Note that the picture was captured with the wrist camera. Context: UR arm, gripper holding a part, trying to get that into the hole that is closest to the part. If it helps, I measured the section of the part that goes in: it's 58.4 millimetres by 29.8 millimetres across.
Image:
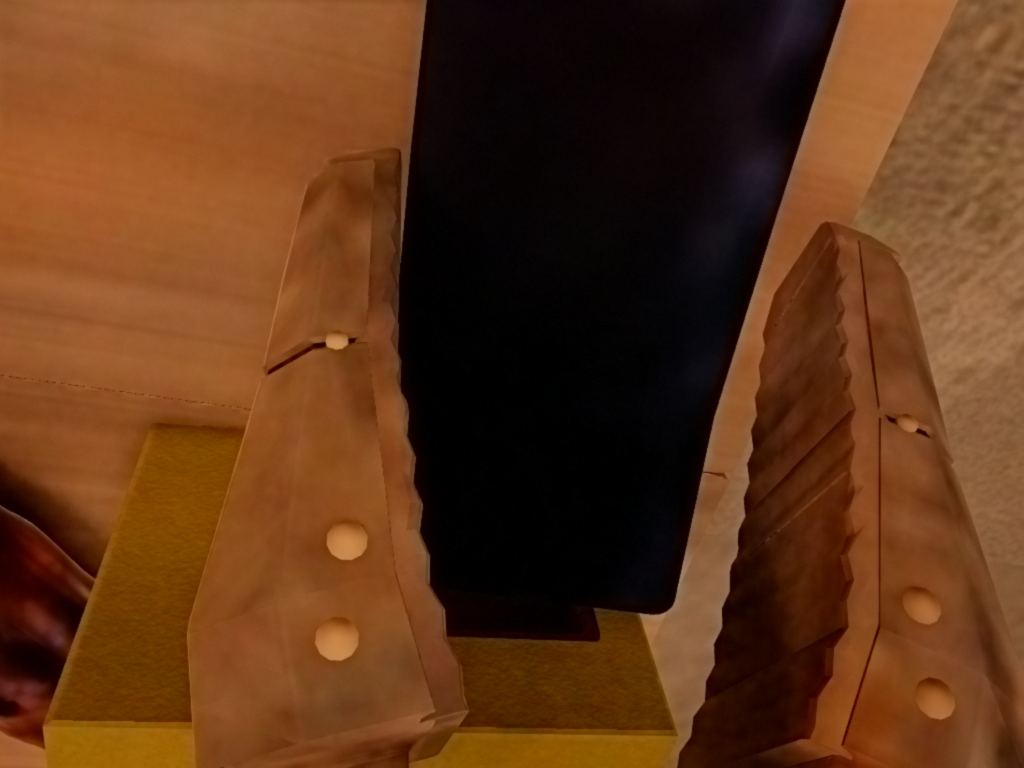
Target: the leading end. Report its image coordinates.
(522, 558)

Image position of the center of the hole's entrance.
(430, 569)

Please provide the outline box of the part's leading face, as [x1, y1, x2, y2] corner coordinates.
[376, 502, 667, 620]

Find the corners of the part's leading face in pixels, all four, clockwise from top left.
(393, 502), (645, 535), (667, 620), (376, 584)

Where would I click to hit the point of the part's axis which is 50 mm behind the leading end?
(566, 334)

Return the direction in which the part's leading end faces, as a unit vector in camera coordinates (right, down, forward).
[-0.16, 0.90, 0.41]

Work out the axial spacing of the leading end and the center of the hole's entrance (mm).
10.9 mm

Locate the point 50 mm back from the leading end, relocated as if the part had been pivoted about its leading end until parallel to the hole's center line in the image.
(574, 349)

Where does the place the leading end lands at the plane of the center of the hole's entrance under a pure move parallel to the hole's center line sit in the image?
(512, 596)

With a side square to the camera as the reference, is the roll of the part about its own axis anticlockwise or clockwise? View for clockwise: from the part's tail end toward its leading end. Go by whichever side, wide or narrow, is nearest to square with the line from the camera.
Anticlockwise

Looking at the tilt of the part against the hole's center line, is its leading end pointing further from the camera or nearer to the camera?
Nearer

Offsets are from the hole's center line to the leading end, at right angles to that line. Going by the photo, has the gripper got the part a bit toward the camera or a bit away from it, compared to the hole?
A bit toward the camera, 2.8 mm.

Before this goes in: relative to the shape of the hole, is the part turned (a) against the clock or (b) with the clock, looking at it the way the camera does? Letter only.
b

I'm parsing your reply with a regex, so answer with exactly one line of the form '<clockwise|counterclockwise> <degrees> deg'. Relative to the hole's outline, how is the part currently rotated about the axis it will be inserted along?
clockwise 8 deg

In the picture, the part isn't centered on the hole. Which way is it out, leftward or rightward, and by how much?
Rightward, 18.3 mm

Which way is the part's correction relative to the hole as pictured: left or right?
Left

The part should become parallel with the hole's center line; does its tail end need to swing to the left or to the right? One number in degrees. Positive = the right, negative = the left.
2

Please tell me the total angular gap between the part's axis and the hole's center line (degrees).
7°
